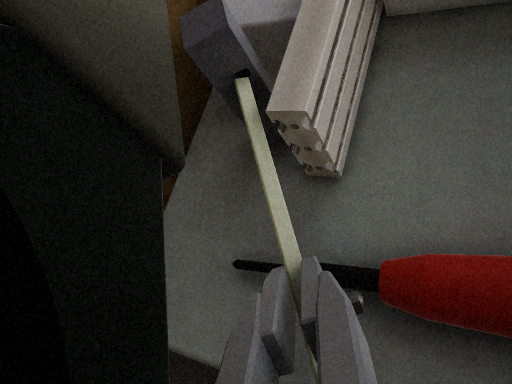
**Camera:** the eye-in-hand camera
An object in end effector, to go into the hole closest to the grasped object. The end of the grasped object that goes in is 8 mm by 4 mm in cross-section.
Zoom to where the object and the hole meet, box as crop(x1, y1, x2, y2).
crop(190, 30, 290, 130)
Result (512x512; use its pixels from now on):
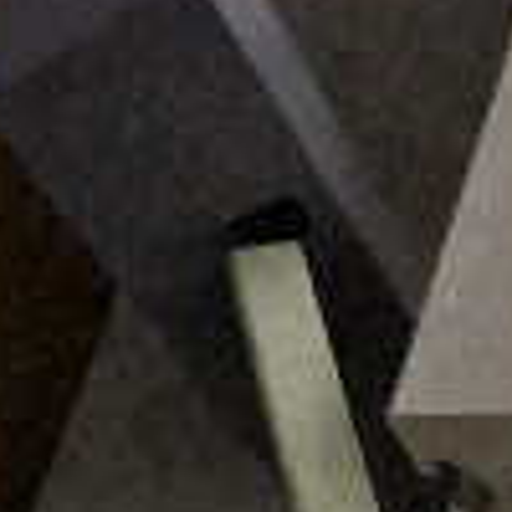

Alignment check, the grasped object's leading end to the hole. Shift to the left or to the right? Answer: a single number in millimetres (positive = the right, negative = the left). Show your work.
Leading end at (263, 254), hole at (263, 232)
Gap along the axis ≈ 2.3 mm
Pushed straight in, it lands at (259, 240)
Its miss has a component of 5.8 px to the left
Scale that way ≈ 9.2 px/mm
Offset = 5.8 / 9.2 = 0.6 mm
Answer: 0.6

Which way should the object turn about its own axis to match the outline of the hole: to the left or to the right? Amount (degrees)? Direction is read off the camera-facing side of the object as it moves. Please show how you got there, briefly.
Across its leading end, its midline runs from (226, 259) to (298, 250)
Matched to the hole, that would run from (230, 271) to (295, 238)
So it's rolled about 27° to the right
Answer: 27 degrees left

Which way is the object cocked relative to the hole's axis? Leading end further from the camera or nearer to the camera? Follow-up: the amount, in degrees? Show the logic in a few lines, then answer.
If it were straight, the object would be seen about 42° from end-on
It's seen about 48° from end-on
Its rear end leans 48 - 42 = 6° further from the camera, so its leading end points nearer to the camera
Answer: 6 degrees nearer

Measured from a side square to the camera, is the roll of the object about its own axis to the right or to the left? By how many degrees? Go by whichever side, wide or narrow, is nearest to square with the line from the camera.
13 degrees right
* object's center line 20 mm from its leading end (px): (303, 397)
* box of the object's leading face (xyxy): [226, 236, 299, 272]
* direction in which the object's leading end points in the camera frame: [-0.23, -0.87, 0.44]
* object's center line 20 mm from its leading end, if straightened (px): (296, 385)
